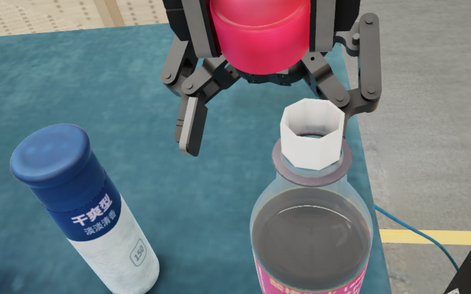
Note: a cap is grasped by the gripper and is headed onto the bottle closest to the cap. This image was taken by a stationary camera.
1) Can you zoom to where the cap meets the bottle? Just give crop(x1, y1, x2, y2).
crop(160, 0, 410, 250)
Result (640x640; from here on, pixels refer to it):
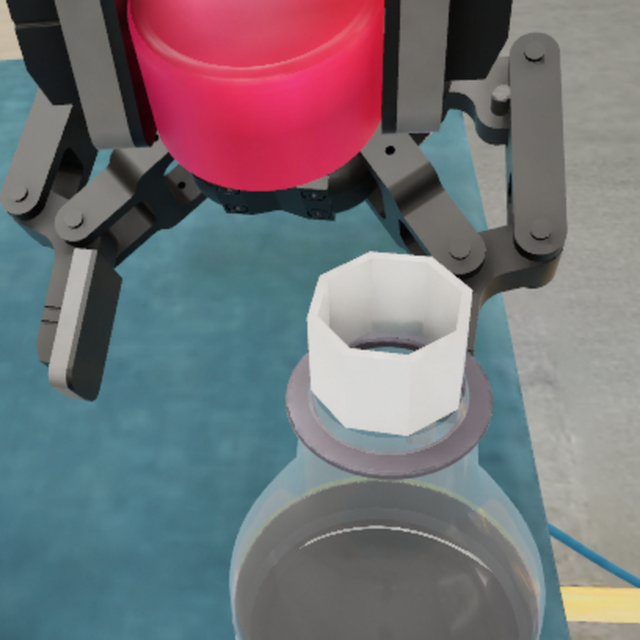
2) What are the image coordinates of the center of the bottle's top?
[389, 303]
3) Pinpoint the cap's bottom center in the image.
[268, 96]
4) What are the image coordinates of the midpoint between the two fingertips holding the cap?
[264, 56]
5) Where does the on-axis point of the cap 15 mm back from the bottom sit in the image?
[257, 6]
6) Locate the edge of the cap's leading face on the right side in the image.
[386, 87]
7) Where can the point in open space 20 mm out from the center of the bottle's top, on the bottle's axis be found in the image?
[392, 193]
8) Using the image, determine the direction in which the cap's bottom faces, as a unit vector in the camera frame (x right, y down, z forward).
[0.15, 0.44, 0.89]
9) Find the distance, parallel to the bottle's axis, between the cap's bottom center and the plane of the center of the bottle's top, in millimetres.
33.2 mm
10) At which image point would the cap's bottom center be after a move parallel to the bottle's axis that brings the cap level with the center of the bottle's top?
[283, 289]
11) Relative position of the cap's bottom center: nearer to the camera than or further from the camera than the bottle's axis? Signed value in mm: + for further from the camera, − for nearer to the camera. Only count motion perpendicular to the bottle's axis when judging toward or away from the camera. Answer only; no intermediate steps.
4.2
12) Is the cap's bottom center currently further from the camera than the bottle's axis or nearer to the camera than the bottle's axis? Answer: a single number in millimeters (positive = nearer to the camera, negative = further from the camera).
-4.2
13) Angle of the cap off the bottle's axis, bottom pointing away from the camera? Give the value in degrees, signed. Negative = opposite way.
17
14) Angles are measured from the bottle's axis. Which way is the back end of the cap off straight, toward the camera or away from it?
Toward the camera, by 17°.
